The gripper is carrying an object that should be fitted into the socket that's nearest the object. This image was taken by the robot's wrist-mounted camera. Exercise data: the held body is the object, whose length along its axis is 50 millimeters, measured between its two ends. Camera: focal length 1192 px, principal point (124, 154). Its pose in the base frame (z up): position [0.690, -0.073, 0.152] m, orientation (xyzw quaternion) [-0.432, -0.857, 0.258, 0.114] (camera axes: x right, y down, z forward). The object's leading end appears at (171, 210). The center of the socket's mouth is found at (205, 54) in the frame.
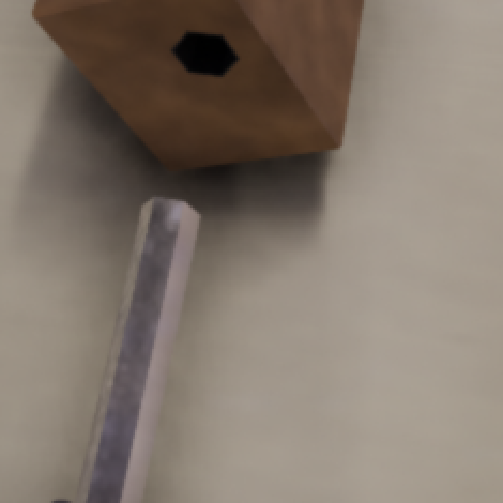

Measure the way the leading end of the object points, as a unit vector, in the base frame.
[-0.90, -0.41, 0.14]
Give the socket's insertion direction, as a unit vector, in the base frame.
[-0.91, -0.41, 0.00]
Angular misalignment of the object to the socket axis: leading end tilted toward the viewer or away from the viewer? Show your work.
Leading end at (171, 210)
20 mm back along its center line: (125, 421)
If it were straight, that would be at (124, 412)
The difference has a component of 11.2 px away from the viewer
At about 4.0 px/mm, that's 11.2 / 4.0 = 2.8 mm
Its rear end leans asin(2.8 / 20) = 8° that way, so its leading end points toward the viewer
So: Toward
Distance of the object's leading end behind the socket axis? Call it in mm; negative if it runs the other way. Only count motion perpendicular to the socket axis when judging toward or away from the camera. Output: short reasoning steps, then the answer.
Leading end at (171, 210), socket at (205, 54)
Gap along the axis ≈ 18.1 mm
Pushed straight in, it lands at (207, 58)
Its miss has a component of 3.3 px away from the viewer
Scale that way ≈ 6.01 px/mm
Offset = 3.3 / 6.01 = 0.5 mm
So: +0.5
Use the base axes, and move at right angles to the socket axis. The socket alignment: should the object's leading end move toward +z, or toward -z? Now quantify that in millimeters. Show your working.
Move to the right ≈ -0.3 mm, along [-0.41, 0.91, -0.11]
Move away from the viewer ≈ -0.5 mm, along [0.05, -0.10, -0.99]
z: -0.3 × -0.11 + -0.5 × -0.99 = 0.5 mm
So: +z, 0.5 mm
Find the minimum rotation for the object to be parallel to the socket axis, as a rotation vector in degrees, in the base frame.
[3, -7, 0]
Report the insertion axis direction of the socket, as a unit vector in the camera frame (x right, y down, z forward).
[0.22, -0.82, 0.52]
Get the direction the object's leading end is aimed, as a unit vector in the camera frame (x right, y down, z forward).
[0.21, -0.89, 0.40]
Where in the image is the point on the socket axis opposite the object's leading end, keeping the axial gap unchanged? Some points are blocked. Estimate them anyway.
(169, 206)
